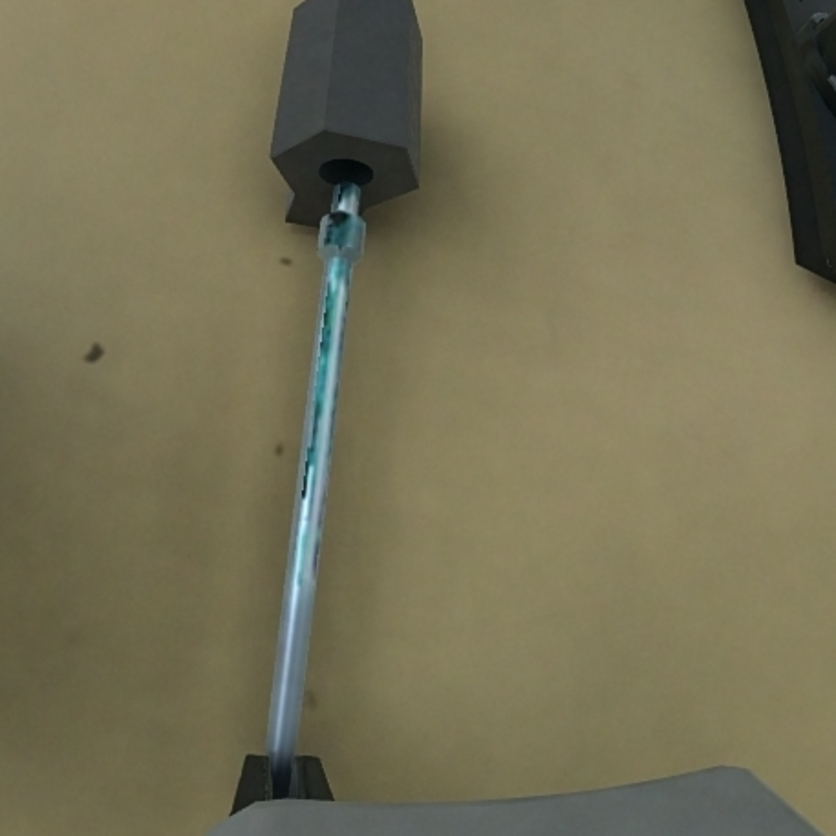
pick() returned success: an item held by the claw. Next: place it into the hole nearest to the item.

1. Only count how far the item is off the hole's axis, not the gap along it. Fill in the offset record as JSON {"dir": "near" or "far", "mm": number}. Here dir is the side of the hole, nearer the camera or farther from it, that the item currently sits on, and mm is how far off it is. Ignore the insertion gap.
{"dir": "far", "mm": 4.0}

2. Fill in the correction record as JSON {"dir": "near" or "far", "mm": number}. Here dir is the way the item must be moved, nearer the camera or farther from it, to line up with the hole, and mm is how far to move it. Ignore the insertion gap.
{"dir": "near", "mm": 4.0}

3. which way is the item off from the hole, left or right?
right

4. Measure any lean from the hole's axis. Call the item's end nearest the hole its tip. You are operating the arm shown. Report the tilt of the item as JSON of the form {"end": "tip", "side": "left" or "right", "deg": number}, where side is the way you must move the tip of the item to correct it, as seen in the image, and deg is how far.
{"end": "tip", "side": "left", "deg": 2}

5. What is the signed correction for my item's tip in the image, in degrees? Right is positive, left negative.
-2°
